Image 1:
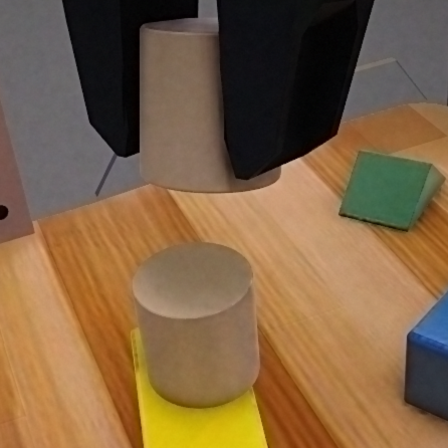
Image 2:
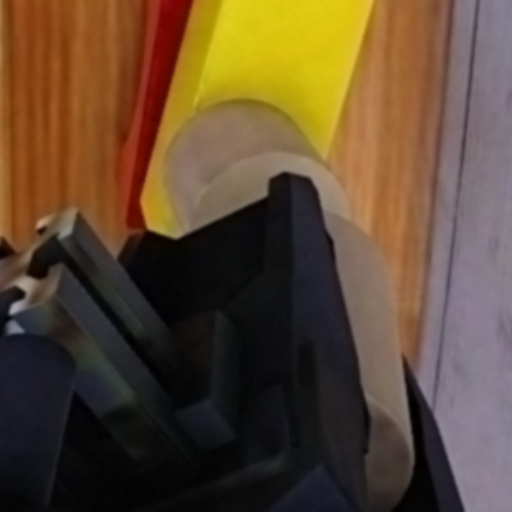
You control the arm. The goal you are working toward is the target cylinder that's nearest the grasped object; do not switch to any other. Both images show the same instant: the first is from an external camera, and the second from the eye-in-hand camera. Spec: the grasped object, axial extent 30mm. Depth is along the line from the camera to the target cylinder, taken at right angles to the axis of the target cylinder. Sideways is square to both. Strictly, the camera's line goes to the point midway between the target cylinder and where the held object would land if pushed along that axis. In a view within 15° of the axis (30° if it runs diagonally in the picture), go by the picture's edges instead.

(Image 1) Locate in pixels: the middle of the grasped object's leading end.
[209, 175]
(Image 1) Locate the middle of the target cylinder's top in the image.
[191, 277]
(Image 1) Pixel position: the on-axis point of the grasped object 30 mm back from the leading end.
[214, 24]
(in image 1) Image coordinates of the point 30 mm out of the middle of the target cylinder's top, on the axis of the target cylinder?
[176, 167]
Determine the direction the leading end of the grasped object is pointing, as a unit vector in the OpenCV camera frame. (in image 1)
[0.01, 0.92, 0.40]
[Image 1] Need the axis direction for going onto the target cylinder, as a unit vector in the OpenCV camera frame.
[0.16, 0.75, 0.64]
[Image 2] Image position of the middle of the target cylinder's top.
[271, 233]
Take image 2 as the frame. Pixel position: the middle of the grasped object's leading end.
[284, 288]
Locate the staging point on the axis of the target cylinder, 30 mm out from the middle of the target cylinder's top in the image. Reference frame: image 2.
[320, 324]
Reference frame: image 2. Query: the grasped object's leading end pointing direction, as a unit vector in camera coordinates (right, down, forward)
[-0.07, -0.49, 0.87]
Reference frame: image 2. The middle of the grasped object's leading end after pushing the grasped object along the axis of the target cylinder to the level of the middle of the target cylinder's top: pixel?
[242, 203]
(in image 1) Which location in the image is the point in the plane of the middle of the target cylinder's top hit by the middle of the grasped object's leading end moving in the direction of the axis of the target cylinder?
[221, 284]
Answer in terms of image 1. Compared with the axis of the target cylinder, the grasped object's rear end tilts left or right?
right
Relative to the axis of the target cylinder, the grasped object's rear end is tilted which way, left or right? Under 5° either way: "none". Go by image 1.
right
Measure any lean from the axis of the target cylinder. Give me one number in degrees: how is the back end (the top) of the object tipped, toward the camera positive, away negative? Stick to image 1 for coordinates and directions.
-17°
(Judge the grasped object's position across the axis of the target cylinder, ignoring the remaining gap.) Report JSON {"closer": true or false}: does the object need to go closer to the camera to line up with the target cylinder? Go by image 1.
{"closer": false}
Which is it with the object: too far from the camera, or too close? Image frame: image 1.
Too close to the camera, 3.9 mm.
